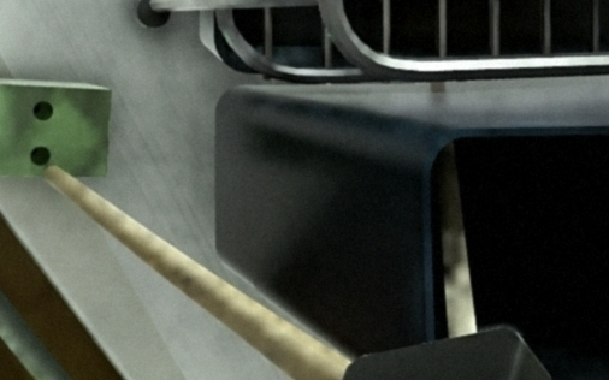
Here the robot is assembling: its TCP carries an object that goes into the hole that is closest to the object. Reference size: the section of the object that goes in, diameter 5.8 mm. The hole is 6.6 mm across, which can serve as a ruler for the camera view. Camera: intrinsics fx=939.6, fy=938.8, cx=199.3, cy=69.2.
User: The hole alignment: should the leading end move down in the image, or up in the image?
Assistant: Up
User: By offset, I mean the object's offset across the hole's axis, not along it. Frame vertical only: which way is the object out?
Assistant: Toward the bottom
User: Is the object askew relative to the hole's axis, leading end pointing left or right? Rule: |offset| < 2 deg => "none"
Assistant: none
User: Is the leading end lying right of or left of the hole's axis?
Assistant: Right
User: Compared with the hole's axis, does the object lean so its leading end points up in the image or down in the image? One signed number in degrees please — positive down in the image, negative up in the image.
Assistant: 0
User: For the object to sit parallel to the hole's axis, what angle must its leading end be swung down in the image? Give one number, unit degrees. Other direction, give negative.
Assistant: 0
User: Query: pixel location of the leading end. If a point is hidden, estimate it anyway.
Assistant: (52, 173)
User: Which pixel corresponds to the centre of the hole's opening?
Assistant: (40, 155)
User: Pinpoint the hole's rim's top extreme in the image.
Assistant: (40, 146)
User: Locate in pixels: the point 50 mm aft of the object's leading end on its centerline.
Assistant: (87, 199)
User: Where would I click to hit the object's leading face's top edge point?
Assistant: (52, 165)
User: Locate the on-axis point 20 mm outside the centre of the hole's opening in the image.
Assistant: (51, 163)
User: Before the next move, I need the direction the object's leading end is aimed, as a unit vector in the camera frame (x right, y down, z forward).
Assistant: [-0.34, -0.03, 0.94]
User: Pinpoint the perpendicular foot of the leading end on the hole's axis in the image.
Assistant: (49, 162)
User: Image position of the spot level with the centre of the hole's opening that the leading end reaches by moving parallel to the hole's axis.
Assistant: (43, 166)
